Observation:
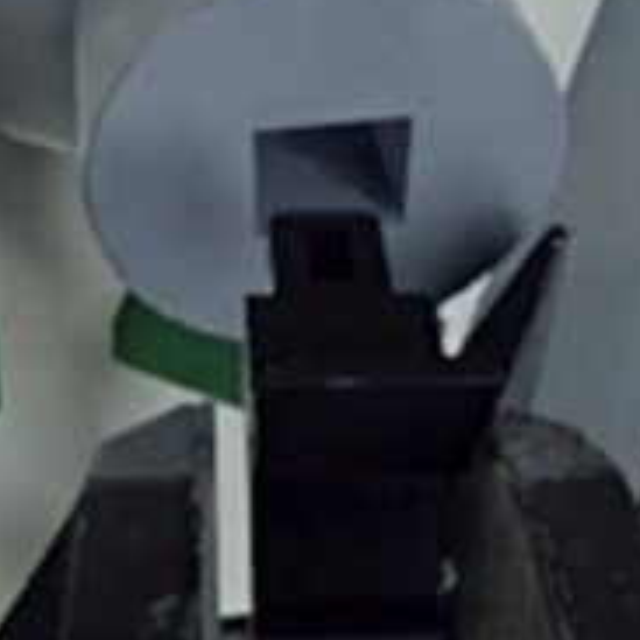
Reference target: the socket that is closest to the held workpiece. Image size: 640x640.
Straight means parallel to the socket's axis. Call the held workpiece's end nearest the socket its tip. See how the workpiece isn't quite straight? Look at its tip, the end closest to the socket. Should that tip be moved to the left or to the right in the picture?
Left

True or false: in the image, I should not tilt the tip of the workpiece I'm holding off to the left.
False

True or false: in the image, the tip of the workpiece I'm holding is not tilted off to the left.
True

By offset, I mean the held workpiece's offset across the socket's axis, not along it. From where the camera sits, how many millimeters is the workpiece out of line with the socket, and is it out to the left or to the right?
3.2 mm, to the left

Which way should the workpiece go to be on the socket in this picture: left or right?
right

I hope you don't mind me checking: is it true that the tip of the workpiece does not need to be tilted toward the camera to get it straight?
No

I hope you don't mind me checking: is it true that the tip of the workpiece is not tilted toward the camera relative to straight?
Yes

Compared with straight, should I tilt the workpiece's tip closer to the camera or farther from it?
Closer to the camera.

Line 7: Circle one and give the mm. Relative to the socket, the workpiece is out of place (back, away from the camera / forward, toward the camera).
Forward, toward the camera, 5.3 mm

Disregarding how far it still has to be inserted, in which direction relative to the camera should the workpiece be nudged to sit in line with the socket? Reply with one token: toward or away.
away
